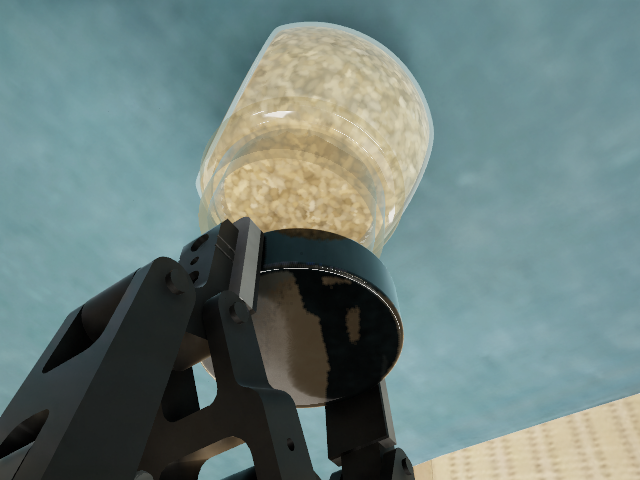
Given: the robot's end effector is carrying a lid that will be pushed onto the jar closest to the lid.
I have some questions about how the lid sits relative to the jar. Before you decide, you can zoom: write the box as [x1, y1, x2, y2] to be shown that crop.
[50, 130, 400, 480]
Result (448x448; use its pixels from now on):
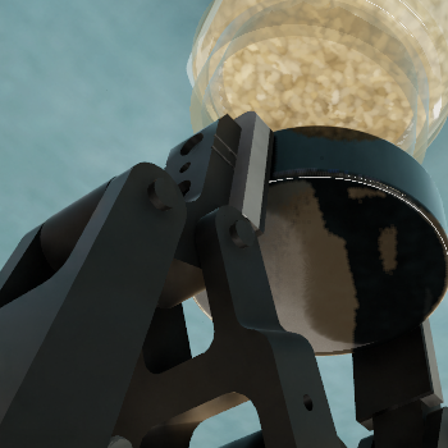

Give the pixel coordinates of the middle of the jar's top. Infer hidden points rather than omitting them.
[307, 132]

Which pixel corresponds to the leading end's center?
[320, 224]

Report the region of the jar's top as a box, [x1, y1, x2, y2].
[191, 26, 426, 218]

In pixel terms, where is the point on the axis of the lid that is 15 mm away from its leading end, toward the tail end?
[318, 266]

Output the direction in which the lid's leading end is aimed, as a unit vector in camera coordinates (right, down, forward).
[-0.01, -0.60, 0.80]

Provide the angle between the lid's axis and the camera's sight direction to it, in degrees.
44.3°

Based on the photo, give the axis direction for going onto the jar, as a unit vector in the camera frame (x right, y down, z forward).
[0.12, -0.61, 0.79]

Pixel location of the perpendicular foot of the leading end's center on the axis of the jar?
[302, 151]

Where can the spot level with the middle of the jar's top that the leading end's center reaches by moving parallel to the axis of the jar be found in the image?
[324, 205]

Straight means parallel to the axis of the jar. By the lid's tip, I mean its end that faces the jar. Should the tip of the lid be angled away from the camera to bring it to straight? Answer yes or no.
no

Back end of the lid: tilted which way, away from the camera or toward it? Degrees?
Toward the camera, 2.4°

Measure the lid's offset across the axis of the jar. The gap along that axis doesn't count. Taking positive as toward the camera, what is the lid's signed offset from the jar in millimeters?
-23.5 mm

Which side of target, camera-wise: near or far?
Far.

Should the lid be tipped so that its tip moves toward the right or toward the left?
Its tip should move toward the right.

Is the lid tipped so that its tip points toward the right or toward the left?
Its tip points toward the left.
